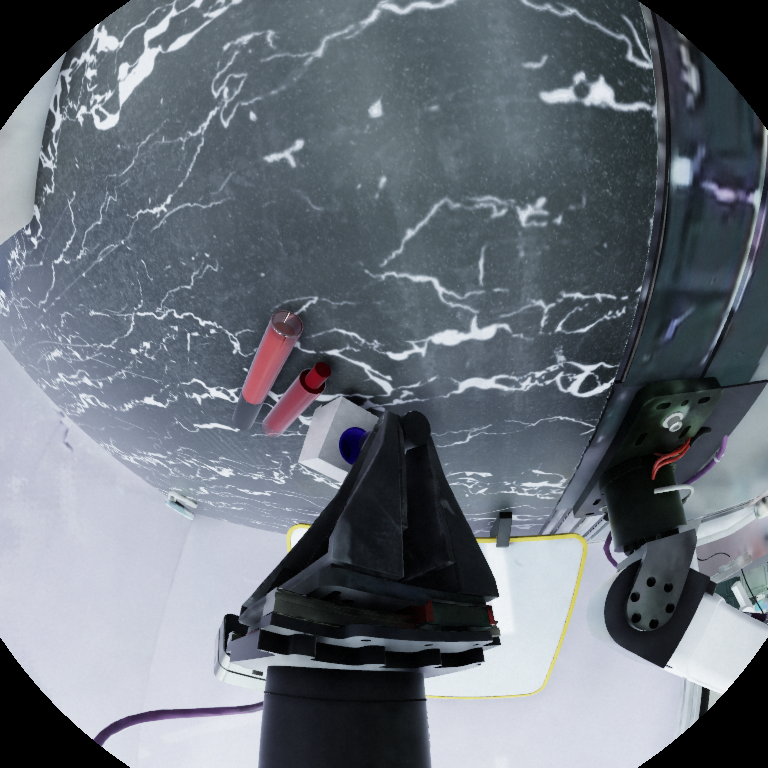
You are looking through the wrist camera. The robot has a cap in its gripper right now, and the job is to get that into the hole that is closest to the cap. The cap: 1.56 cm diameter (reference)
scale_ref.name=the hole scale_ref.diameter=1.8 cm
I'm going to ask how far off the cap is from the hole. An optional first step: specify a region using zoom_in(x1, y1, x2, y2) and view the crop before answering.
zoom_in(310, 390, 440, 520)
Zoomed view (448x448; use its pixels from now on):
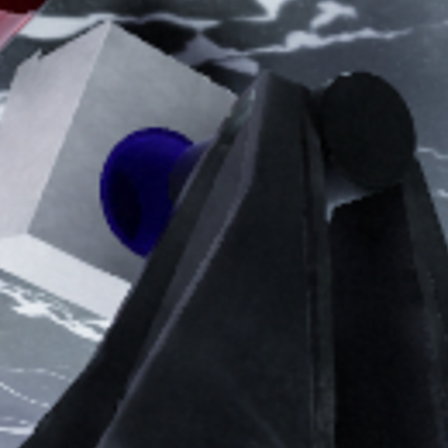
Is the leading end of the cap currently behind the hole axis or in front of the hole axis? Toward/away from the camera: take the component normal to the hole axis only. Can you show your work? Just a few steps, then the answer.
Leading end at (211, 191), hole at (160, 193)
Gap along the axis ≈ 1.0 mm
Pushed straight in, it lands at (207, 192)
Its miss has a component of 45.9 px away from the viewer
Scale that way ≈ 5.6 px/mm
Offset = 45.9 / 5.6 = 8.2 mm
Final answer: Behind
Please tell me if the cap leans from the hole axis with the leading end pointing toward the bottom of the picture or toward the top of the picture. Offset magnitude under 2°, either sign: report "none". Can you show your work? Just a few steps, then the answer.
Leading end at (211, 191)
30 mm back along its center line: (327, 146)
If it were straight, that would be at (329, 163)
The difference has a component of 17.2 px toward the top of the picture
At about 7.53 px/mm, that's 17.2 / 7.53 = 2.3 mm
Its tail end leans asin(2.3 / 30) = 4° that way, so its leading end points toward the bottom of the picture
Final answer: Down
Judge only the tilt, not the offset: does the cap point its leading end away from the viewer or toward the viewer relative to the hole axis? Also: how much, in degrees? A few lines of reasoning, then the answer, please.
Leading end at (211, 191)
30 mm back along its center line: (327, 146)
If it were straight, that would be at (329, 163)
The difference has a component of 1.9 px away from the viewer
At about 5.9 px/mm, that's 1.9 / 5.9 = 0.3 mm
Its tail end leans asin(0.3 / 30) = 1° that way, so its leading end points toward the viewer
Final answer: 1° toward
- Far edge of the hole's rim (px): (209, 182)
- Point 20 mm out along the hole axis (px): (231, 176)
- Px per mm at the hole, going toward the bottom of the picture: 6.6
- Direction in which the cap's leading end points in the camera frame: [-0.54, 0.35, 0.76]
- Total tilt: 4°
